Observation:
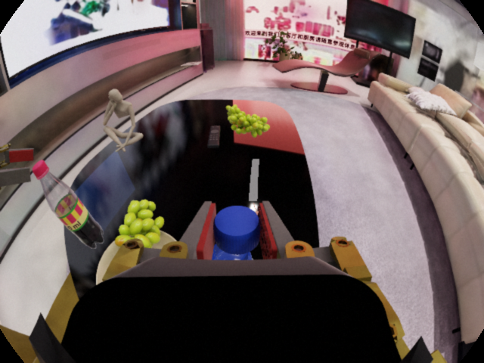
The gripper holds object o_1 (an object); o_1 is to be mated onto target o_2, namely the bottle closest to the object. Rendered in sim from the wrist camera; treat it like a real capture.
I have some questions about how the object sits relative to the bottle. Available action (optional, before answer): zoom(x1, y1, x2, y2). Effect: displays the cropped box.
zoom(180, 210, 280, 310)
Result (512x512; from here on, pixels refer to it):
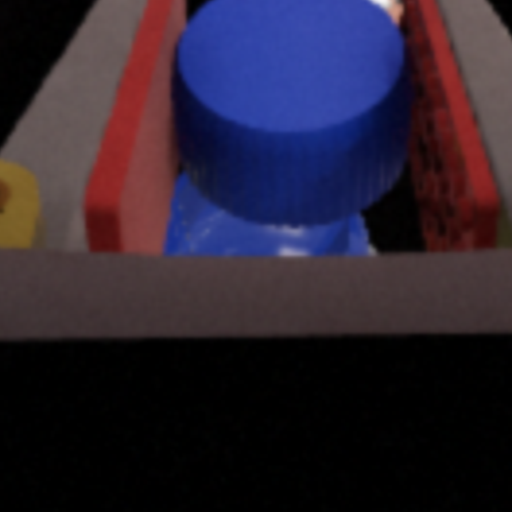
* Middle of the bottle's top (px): (257, 204)
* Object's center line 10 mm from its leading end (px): (291, 82)
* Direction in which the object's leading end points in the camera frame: [0.00, 0.84, 0.54]
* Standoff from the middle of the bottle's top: 10.2 mm
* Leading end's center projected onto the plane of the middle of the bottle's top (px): (295, 172)
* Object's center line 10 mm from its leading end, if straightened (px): (291, 95)

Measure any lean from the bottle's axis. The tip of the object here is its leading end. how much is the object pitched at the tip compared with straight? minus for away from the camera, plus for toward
+12°

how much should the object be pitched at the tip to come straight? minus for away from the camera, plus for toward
-12°

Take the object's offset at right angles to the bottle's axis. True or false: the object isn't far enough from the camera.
False

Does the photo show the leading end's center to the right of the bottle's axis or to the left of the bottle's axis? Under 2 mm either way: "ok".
Right

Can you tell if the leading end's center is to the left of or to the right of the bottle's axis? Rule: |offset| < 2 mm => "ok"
Right
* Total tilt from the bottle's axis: 12 degrees
